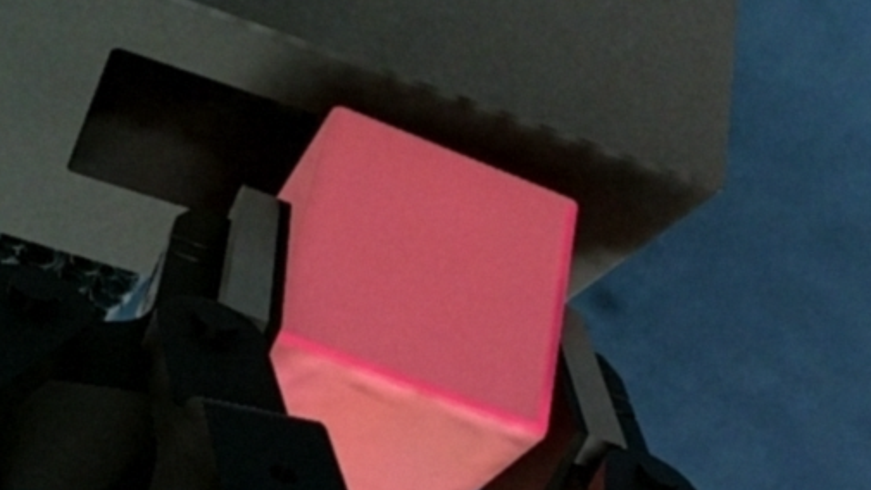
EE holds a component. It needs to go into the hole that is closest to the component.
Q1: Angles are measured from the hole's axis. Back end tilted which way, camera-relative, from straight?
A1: Toward the camera.
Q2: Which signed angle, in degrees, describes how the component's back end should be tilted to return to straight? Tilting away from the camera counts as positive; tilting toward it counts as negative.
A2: +7.9°
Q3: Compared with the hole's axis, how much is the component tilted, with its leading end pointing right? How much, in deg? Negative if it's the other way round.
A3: 2.0
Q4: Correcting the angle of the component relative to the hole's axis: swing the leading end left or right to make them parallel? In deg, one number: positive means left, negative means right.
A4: 2.0
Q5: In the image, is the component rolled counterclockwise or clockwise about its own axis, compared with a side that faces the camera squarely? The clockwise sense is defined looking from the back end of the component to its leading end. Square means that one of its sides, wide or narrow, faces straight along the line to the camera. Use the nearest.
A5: clockwise
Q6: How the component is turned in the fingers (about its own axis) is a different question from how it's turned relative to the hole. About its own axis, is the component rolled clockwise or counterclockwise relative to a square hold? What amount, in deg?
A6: 0.7° clockwise
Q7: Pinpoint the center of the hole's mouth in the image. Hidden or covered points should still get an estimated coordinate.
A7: (224, 157)
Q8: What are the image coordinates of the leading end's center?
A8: (410, 215)
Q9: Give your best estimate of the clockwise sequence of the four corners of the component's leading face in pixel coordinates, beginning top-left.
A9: (335, 99), (581, 199), (472, 312), (254, 230)
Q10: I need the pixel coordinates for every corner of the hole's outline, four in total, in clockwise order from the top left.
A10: (112, 45), (403, 144), (315, 248), (65, 170)
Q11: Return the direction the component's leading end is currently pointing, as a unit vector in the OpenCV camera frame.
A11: [0.16, -0.79, 0.59]
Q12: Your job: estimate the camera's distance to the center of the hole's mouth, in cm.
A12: 20.8 cm
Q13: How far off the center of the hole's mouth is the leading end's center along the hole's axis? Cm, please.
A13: 0.36 cm
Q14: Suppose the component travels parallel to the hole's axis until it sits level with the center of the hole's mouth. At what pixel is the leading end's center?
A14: (414, 192)
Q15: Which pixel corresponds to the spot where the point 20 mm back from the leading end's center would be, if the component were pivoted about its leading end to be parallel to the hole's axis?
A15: (385, 346)
